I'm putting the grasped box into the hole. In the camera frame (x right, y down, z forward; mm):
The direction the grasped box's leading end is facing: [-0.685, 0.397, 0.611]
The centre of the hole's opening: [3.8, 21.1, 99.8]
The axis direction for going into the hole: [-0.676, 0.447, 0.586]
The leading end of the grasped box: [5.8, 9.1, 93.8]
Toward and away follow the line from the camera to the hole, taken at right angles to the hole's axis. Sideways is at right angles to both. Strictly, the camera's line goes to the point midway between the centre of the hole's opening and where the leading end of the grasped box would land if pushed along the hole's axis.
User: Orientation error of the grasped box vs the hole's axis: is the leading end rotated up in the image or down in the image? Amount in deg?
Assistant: Up, 3 degrees

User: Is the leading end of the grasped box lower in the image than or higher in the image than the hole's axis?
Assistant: Higher

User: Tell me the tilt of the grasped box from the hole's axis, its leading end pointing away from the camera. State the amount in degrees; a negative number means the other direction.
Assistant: 1

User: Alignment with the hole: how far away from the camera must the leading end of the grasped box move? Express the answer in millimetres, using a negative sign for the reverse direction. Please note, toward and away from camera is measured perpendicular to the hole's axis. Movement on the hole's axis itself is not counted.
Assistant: 1.8
